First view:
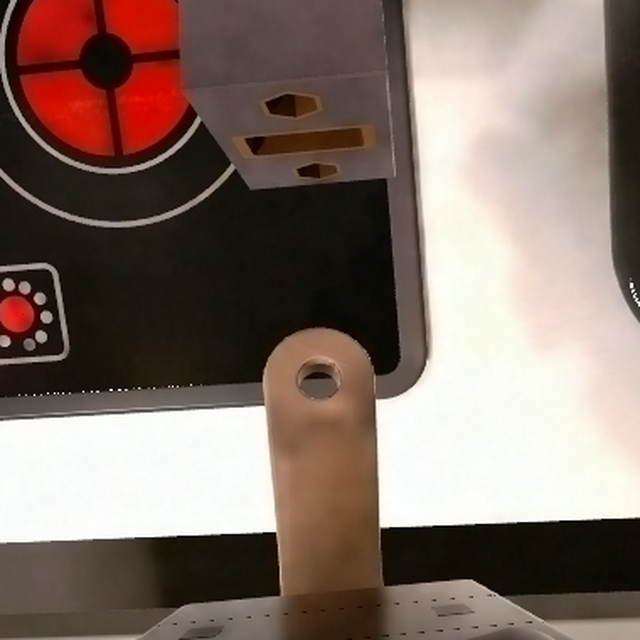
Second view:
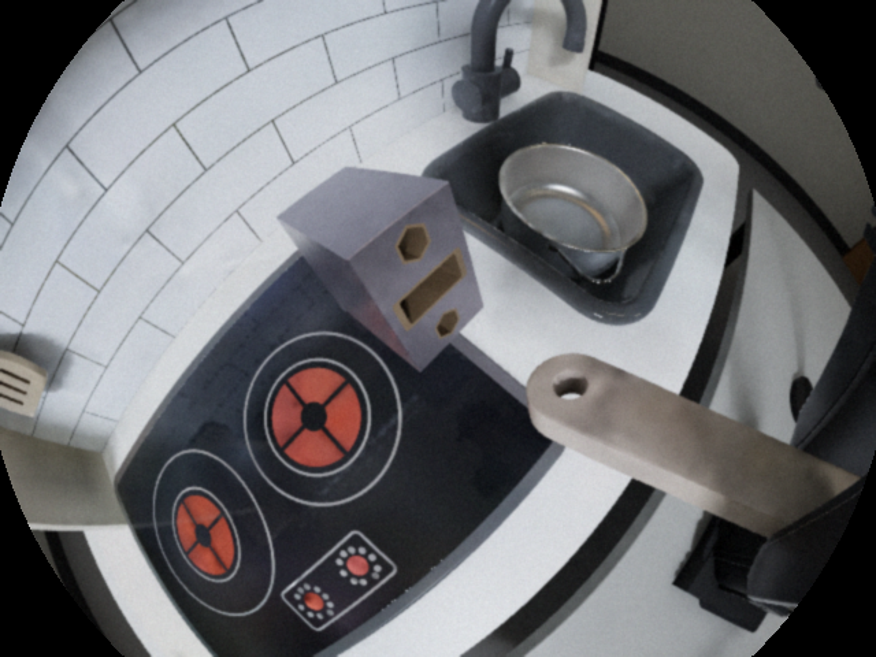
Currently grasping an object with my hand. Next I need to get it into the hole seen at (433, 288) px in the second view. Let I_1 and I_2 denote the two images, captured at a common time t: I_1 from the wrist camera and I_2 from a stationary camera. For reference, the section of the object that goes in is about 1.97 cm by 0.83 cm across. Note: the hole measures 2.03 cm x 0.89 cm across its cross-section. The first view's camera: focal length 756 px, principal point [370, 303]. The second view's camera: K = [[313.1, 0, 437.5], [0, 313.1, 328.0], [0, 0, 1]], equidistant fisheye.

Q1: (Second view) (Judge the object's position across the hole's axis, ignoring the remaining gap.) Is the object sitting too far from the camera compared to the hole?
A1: Yes

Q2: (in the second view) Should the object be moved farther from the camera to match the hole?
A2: No

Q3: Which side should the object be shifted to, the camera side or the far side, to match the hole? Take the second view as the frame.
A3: The camera side, 10 mm.

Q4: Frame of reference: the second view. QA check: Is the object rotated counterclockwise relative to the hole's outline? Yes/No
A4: No

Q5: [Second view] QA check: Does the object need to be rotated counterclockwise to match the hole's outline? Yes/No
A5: Yes

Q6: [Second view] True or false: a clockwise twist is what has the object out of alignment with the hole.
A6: True

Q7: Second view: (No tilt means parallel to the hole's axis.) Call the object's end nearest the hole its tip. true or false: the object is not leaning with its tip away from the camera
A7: false

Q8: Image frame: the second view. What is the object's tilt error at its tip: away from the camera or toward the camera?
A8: The tip is off by 12° away from the camera.

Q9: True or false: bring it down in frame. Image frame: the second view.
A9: False

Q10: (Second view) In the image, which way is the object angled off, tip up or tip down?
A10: Tip down

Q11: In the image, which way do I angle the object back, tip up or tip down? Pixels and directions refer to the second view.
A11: Tip up

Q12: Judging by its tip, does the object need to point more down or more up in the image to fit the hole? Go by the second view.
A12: up

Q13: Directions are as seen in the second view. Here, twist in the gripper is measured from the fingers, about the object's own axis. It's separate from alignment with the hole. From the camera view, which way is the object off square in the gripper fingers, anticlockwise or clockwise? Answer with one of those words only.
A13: clockwise
